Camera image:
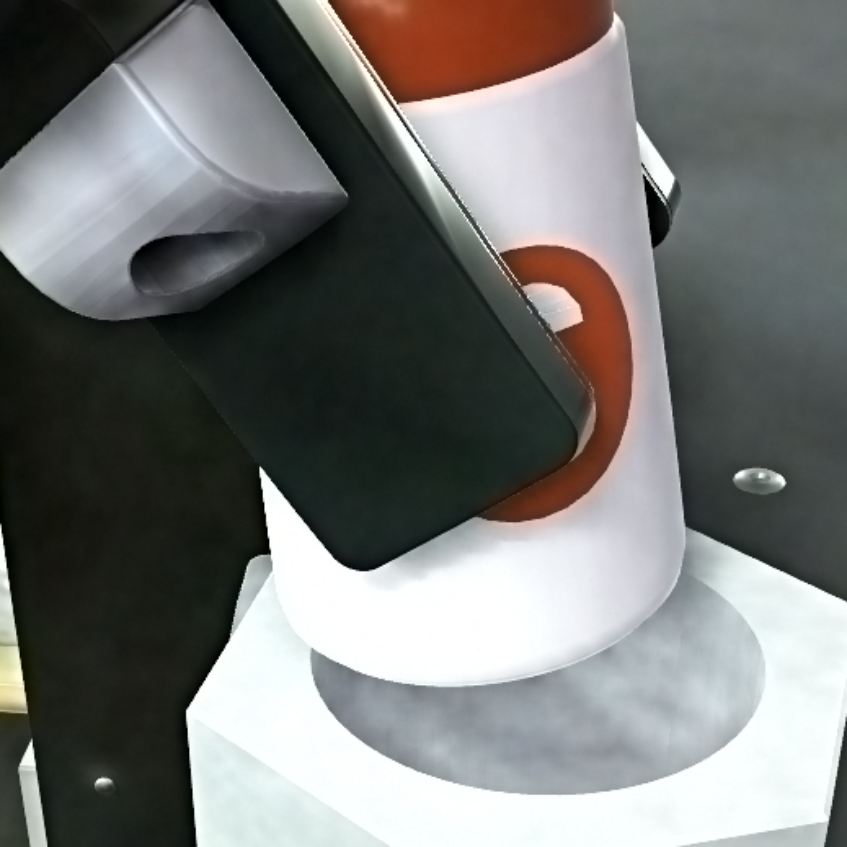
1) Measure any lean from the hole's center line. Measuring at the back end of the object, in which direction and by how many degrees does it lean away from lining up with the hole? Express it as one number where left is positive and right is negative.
+8.1°
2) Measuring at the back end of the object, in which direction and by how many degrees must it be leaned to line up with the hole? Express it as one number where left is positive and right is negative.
-8.1°
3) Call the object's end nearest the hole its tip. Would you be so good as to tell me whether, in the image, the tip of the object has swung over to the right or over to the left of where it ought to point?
It has swung 8.1° over to the right.
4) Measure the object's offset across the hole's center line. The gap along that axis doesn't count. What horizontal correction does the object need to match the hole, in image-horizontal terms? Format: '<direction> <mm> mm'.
right 5.0 mm
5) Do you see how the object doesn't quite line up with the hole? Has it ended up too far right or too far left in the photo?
It's ended up too far left.
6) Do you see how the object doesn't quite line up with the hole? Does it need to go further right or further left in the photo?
It needs to go further right.
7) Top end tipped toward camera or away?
away
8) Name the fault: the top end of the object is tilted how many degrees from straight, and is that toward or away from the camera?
1.6 degrees away from the camera
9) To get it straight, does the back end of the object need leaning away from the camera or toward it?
Toward the camera
